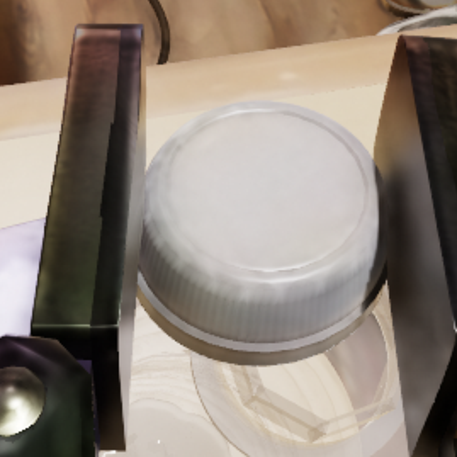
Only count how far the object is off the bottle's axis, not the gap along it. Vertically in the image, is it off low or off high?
High

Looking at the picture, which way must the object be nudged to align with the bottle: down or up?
Down

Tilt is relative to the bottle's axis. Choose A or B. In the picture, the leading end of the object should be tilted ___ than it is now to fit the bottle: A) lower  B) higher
B

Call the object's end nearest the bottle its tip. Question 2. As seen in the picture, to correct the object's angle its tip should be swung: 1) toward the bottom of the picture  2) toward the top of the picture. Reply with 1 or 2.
2

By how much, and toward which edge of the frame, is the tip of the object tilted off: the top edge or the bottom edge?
14° toward the bottom edge

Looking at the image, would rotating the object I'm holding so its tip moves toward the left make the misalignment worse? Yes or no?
No

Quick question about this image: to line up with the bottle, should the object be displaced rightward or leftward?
It should be displaced rightward.

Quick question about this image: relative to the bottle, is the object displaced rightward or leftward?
It's displaced leftward.

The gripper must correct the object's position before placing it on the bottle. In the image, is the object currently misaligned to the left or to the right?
To the left
